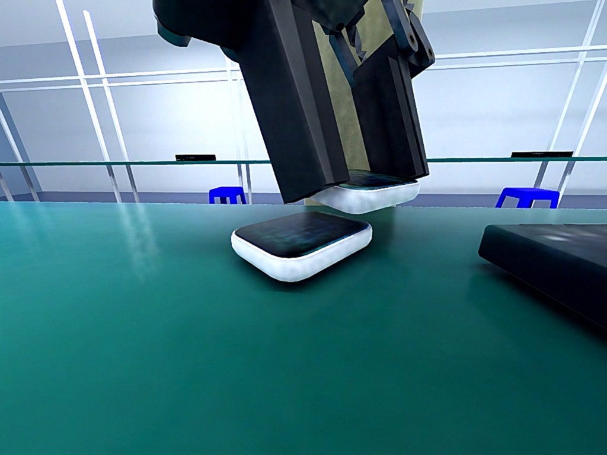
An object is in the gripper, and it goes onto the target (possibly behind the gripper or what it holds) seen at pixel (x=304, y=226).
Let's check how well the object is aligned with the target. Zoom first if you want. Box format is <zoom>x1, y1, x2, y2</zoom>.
<zoom>140, 60, 510, 430</zoom>
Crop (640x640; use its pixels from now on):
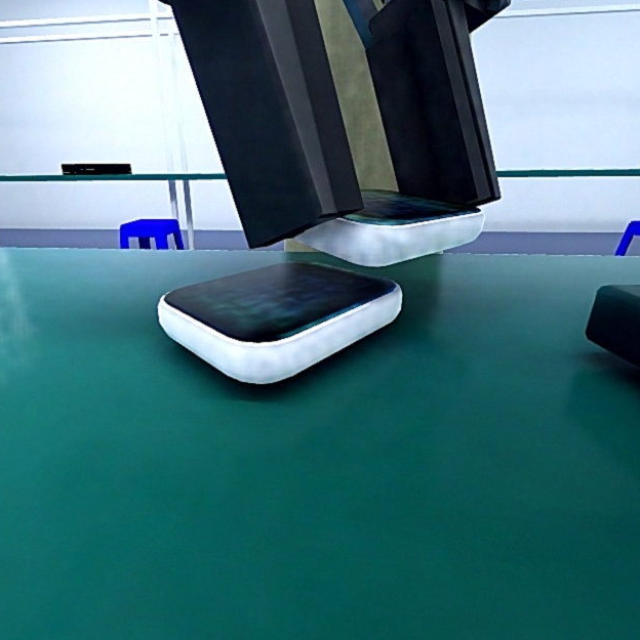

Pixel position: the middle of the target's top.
(284, 287)

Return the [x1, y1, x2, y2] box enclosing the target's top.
[159, 258, 398, 343]

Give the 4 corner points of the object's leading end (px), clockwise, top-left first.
(273, 238), (374, 223), (468, 248), (369, 276)

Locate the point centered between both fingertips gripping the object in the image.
(392, 225)

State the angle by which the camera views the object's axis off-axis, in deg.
75

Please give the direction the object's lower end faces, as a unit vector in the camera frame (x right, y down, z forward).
[-0.06, 0.92, 0.40]

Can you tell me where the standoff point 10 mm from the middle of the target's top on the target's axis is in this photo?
(284, 243)

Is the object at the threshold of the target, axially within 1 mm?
no

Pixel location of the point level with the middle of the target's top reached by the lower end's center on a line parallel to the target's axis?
(371, 266)

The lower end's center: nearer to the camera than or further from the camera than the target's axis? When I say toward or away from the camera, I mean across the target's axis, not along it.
further

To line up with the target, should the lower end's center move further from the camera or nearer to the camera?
nearer

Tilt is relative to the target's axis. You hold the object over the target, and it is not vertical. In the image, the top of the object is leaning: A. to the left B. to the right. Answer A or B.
B

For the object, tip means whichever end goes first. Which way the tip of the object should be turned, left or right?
It should be turned to the right.

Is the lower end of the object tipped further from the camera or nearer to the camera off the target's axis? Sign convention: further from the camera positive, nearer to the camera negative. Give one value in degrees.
4

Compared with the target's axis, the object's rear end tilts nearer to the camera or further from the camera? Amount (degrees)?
4 degrees nearer

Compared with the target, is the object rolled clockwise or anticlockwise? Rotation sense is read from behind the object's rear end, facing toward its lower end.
clockwise

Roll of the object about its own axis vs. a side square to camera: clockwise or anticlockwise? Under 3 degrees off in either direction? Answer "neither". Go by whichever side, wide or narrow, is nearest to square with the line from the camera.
clockwise
